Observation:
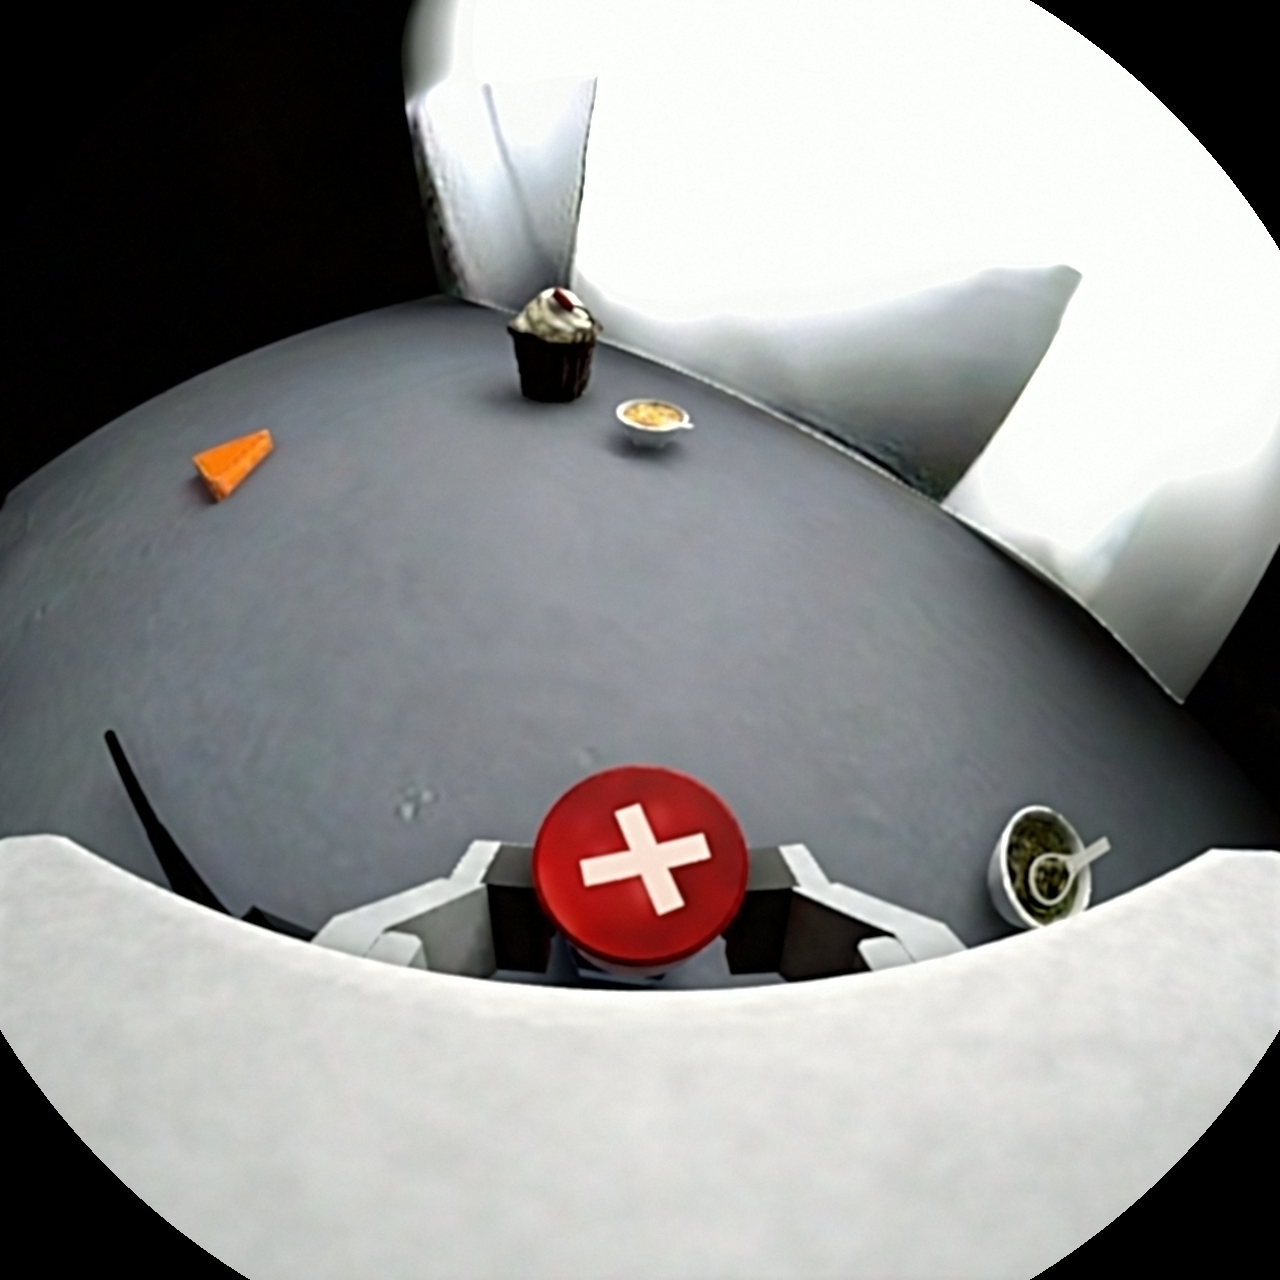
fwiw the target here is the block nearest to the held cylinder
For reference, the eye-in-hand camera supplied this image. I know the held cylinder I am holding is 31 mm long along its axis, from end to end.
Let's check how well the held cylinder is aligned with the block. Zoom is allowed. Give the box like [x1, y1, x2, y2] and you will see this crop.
[500, 730, 790, 1020]
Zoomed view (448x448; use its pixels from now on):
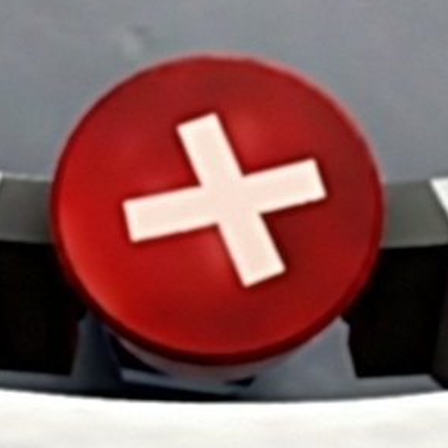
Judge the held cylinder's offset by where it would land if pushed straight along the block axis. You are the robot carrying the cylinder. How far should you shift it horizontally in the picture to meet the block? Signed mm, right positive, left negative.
-1.1 mm
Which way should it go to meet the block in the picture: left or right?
Left
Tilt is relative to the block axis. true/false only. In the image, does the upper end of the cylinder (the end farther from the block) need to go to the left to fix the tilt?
false
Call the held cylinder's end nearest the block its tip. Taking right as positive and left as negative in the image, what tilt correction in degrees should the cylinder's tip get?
-5°
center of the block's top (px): (200, 274)
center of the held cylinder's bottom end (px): (213, 264)
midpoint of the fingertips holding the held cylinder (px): (214, 229)
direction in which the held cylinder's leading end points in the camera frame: [-0.02, 0.65, 0.76]
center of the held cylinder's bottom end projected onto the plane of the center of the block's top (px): (209, 273)
